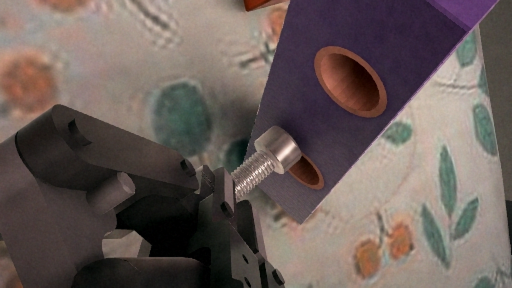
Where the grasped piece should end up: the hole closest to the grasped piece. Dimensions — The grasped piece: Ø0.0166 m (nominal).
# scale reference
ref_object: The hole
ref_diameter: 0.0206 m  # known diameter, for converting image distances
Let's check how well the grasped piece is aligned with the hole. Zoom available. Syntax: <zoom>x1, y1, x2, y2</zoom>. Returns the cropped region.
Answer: <zoom>170, 60, 330, 220</zoom>
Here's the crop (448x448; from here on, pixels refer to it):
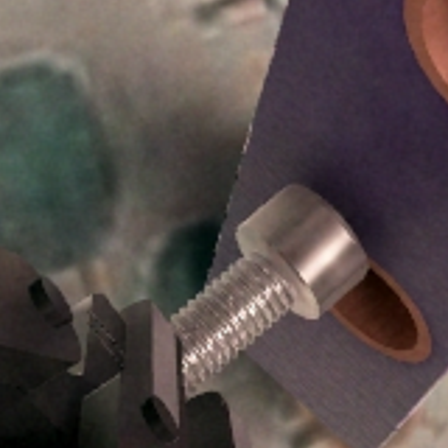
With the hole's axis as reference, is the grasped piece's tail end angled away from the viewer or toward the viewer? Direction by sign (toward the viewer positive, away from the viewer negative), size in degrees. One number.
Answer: -6
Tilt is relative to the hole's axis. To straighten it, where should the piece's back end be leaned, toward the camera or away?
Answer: It should be leaned toward the camera.
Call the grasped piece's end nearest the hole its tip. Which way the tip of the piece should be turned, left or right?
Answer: It should be turned to the left.
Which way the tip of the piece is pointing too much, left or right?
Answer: It points too much to the right.
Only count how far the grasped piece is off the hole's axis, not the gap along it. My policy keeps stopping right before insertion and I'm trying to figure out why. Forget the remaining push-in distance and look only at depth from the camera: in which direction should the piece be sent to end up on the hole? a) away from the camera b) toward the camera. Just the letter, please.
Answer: a
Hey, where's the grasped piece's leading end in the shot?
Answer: [328, 228]
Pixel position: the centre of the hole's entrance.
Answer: [362, 299]
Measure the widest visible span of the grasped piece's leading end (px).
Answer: 120
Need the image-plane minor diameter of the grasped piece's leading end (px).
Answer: 38
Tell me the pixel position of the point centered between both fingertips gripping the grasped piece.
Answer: [131, 424]
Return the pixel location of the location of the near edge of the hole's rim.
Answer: [384, 279]
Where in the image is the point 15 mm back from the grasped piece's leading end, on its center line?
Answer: [250, 296]
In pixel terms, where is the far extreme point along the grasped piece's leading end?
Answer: [317, 242]
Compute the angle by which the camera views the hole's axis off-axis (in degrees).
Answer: 67
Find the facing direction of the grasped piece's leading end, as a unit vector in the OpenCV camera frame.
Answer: [0.74, -0.62, 0.27]
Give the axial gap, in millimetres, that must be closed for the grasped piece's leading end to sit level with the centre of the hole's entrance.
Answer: 1.4 mm
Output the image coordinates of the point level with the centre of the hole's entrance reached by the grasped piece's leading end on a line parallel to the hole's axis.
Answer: [335, 221]
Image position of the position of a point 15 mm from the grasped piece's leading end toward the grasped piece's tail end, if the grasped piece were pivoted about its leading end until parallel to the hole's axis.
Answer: [257, 299]
